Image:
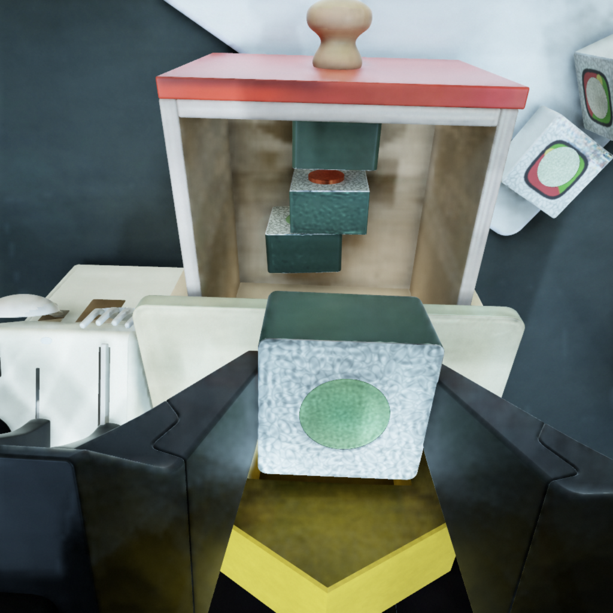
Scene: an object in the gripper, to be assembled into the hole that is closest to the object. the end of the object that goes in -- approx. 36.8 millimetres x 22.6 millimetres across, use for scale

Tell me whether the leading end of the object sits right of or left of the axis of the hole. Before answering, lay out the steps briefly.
Leading end at (335, 444), hole at (328, 440)
Gap along the axis ≈ 4.9 mm
Pushed straight in, it lands at (334, 457)
Its miss has a component of 6.5 px right
Scale that way ≈ 3.82 px/mm
Offset = 6.5 / 3.82 = 1.7 mm
=> Right
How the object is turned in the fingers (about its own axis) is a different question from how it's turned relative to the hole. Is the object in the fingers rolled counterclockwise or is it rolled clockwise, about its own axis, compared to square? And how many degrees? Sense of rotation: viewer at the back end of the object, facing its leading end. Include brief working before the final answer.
Across its leading end, its midline runs from (263, 441) to (406, 447)
Square in the fingers, that would run from (263, 440) to (407, 448)
So it's rolled about 1° counterclockwise
=> Counterclockwise, 1 degree
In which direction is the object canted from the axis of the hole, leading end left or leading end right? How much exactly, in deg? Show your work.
Leading end at (335, 444)
30 mm back along its center line: (344, 342)
If it were straight, that would be at (341, 351)
The difference has a component of 2.3 px right
At about 4.58 px/mm, that's 2.3 / 4.58 = 0.5 mm
Its back end leans asin(0.5 / 30) = 1° that way, so its leading end points left
=> Left, 1 degree
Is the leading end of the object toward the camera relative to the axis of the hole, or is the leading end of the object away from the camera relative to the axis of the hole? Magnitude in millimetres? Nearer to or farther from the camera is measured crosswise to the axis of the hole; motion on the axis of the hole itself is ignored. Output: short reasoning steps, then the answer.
Leading end at (335, 444), hole at (328, 440)
Gap along the axis ≈ 4.9 mm
Pushed straight in, it lands at (334, 457)
Its miss has a component of 16.3 px toward the camera
Scale that way ≈ 3.07 px/mm
Offset = 16.3 / 3.07 = 5.3 mm
=> Toward, 5.3 mm
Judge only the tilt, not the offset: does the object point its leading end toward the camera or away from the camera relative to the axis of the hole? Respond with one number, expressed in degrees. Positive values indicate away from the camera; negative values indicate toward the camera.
-7
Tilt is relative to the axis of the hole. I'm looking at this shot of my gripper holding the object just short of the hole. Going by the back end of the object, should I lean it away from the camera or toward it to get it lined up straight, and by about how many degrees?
Toward the camera, 7°
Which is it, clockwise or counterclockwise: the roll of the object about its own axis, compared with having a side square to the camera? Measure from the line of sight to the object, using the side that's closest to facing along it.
Counterclockwise
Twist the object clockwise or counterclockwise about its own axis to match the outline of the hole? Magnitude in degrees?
Clockwise, 2 degrees
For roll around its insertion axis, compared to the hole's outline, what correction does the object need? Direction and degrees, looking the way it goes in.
Clockwise 2°
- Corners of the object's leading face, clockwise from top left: (267, 412), (399, 418), (415, 481), (259, 475)
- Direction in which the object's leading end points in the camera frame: [-0.04, 0.89, 0.45]
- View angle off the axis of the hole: 41 degrees
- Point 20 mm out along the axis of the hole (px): (332, 384)
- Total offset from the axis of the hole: 5.6 mm
